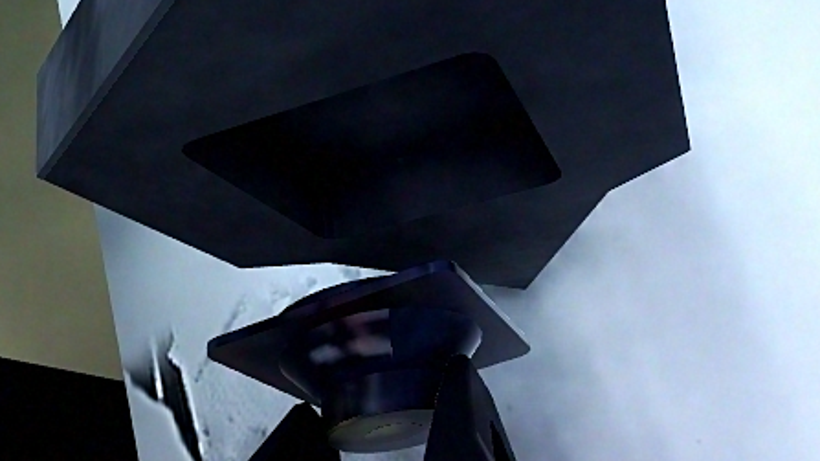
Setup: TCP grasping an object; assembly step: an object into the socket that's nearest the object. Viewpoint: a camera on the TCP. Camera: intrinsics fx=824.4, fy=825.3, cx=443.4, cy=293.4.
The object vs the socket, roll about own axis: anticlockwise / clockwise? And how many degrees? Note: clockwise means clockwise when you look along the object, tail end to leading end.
Anticlockwise, 1 deg
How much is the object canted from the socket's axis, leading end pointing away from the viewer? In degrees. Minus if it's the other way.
9
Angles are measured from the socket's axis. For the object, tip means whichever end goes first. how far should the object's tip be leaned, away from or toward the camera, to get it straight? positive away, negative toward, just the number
-9°
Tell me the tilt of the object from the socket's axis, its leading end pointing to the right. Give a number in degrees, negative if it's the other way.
-2
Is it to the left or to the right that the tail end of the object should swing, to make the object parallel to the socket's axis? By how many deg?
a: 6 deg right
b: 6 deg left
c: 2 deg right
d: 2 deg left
d
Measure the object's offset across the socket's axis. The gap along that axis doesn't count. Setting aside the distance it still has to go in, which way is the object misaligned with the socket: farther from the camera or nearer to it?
Farther
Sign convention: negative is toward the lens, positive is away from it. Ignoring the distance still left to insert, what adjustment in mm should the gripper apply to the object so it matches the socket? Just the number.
-35.3
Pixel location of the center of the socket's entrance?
(390, 165)
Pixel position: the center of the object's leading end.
(377, 322)
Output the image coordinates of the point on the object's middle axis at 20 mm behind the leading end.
(390, 411)
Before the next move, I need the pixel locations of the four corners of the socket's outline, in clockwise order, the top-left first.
(170, 147), (487, 45), (565, 179), (327, 242)
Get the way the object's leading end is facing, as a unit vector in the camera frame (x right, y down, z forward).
[-0.17, -0.89, 0.43]
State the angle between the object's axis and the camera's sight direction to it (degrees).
66 deg
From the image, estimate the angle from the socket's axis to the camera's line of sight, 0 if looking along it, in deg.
64 deg
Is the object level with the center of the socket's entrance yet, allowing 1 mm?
No
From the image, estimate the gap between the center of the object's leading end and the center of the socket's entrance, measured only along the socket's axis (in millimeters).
19.5 mm
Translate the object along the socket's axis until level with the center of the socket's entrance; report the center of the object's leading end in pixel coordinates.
(367, 238)
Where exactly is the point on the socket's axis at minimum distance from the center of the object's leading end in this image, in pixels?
(402, 266)
